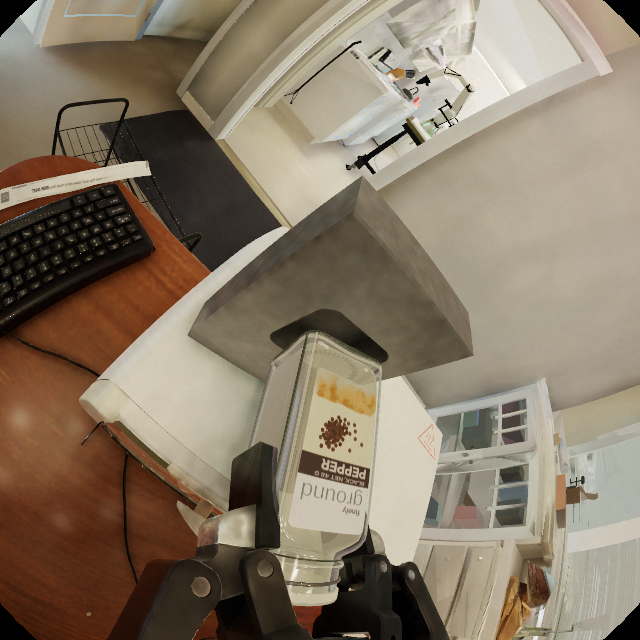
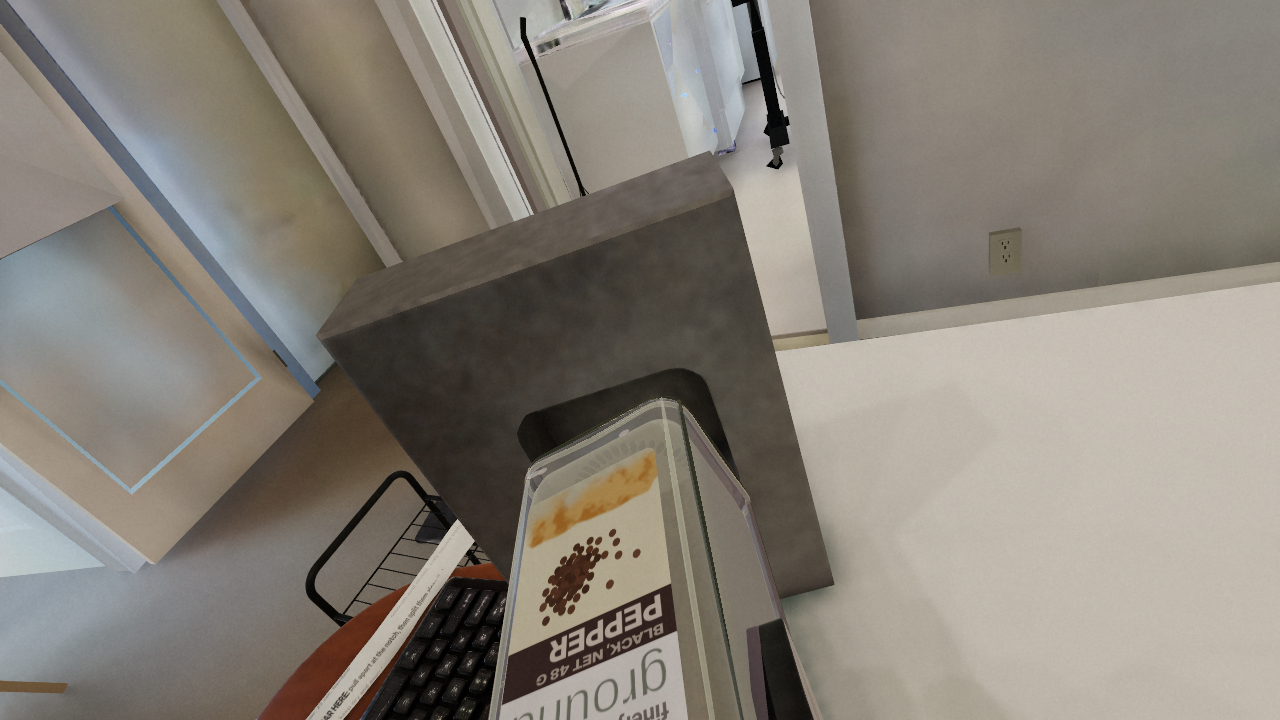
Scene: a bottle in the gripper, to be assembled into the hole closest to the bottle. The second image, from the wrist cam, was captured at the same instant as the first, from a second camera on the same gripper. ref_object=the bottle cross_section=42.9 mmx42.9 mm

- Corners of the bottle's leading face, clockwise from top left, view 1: (269,360), (312,322), (388,363), (335,390)

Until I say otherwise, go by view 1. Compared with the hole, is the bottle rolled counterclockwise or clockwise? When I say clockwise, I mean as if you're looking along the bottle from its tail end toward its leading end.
Counterclockwise

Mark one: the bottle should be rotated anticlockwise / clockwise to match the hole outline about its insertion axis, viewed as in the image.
clockwise

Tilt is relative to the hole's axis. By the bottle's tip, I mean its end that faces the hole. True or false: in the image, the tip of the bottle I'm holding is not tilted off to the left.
False

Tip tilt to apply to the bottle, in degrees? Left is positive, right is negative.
-2°
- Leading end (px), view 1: (325,362)

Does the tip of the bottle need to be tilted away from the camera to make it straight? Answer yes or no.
no

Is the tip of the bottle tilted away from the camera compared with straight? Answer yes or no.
yes
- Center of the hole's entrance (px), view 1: (328,348)
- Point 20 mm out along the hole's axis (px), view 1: (320,384)
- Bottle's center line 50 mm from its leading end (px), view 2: (656,684)
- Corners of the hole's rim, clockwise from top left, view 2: (505,420), (698,358), (746,496), (581,543)
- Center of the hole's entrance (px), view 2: (633,460)
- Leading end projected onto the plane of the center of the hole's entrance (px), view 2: (637,461)
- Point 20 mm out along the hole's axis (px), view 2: (639,523)
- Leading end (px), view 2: (639,482)
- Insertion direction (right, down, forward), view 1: [0.20, -0.78, 0.60]

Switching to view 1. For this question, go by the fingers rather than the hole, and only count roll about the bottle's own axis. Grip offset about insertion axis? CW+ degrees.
-9°

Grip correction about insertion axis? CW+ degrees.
+9°
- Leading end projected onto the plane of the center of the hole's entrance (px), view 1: (328,349)
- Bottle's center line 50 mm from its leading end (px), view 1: (307,464)
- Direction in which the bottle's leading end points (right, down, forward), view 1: [0.16, -0.76, 0.63]
